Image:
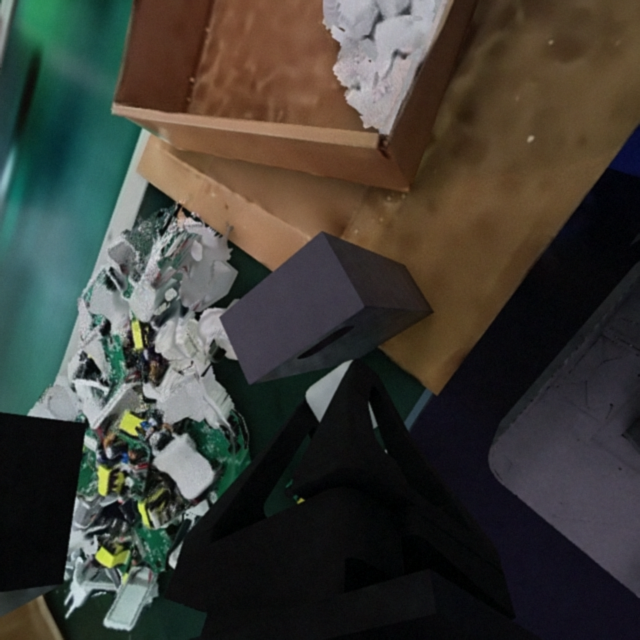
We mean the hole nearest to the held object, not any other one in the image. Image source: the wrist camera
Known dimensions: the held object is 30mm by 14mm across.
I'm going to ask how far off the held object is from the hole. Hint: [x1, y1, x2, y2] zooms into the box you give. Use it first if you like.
[260, 280, 380, 400]
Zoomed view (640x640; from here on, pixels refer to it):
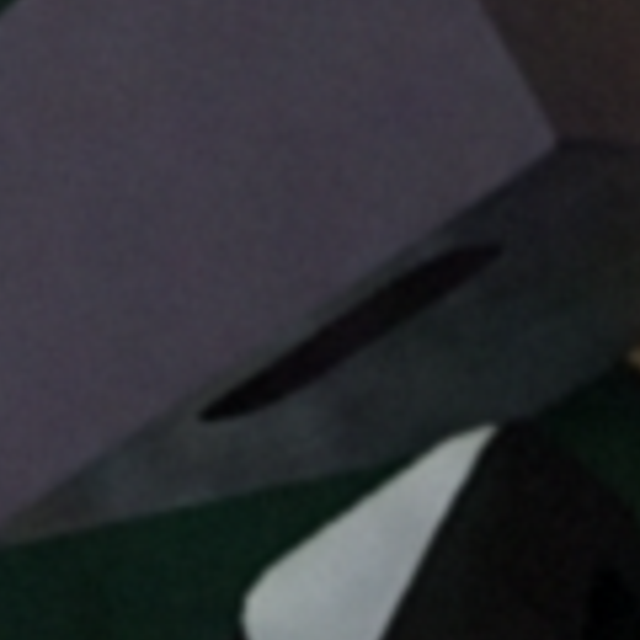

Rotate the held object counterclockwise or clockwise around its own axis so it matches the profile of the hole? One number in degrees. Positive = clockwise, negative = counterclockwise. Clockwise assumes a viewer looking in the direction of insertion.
-4

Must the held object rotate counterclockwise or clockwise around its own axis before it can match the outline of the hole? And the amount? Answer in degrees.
4 degrees counterclockwise

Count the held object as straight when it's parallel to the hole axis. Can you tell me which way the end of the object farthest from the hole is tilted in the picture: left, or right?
Right

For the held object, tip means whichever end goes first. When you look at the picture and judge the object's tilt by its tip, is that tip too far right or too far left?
The tip is too far left.

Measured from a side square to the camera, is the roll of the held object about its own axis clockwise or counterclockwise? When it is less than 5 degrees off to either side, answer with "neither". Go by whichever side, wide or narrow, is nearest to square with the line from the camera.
counterclockwise

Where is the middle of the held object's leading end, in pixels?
[367, 502]

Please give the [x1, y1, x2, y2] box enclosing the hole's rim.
[197, 243, 504, 421]

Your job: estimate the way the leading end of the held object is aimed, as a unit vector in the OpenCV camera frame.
[-0.52, -0.81, 0.26]

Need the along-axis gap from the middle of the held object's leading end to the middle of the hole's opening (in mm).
14

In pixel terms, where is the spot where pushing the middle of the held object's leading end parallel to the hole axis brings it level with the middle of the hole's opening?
[295, 361]
